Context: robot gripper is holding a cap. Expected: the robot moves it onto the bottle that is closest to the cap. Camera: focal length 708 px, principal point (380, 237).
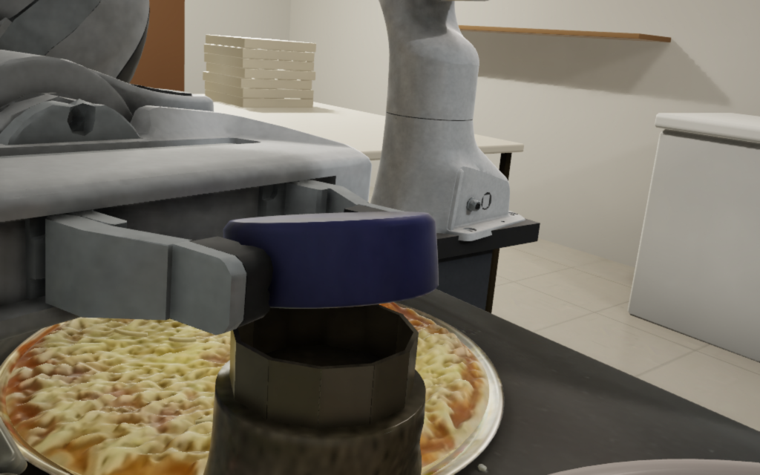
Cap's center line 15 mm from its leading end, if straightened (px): (336, 237)
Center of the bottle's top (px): (325, 327)
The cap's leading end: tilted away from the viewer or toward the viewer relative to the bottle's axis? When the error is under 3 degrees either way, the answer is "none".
Toward
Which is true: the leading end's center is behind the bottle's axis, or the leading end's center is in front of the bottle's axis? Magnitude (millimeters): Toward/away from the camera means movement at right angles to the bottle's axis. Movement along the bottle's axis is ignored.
1.8 mm behind
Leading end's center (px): (333, 290)
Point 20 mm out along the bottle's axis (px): (330, 256)
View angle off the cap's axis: 82 degrees
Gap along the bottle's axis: 10.0 mm
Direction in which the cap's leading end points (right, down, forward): [0.03, 1.00, 0.07]
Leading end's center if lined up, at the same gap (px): (327, 292)
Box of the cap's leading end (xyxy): [225, 276, 438, 309]
